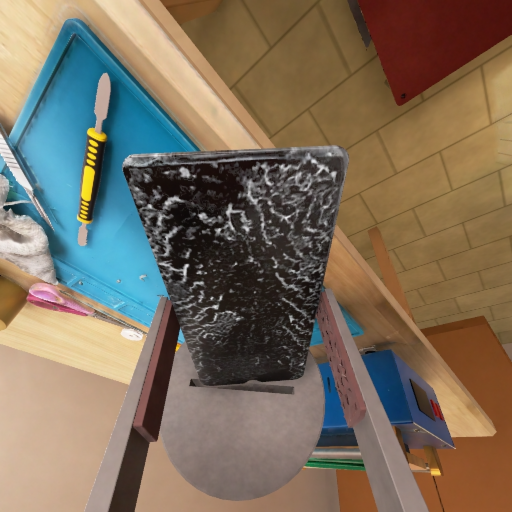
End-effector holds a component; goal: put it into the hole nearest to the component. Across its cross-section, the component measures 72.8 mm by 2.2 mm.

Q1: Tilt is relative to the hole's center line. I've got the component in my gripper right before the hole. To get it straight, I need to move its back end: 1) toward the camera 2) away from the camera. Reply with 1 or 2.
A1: 1
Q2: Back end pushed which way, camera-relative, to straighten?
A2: Toward the camera.
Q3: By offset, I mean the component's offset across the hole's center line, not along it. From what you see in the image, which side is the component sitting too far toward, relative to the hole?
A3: The right
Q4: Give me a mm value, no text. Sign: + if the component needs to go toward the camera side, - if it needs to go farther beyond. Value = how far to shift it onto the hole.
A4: 2
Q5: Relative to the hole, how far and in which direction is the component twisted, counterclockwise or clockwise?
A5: It's twisted 8° counterclockwise.
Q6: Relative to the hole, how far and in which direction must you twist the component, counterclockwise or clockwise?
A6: Twist it 8° clockwise.
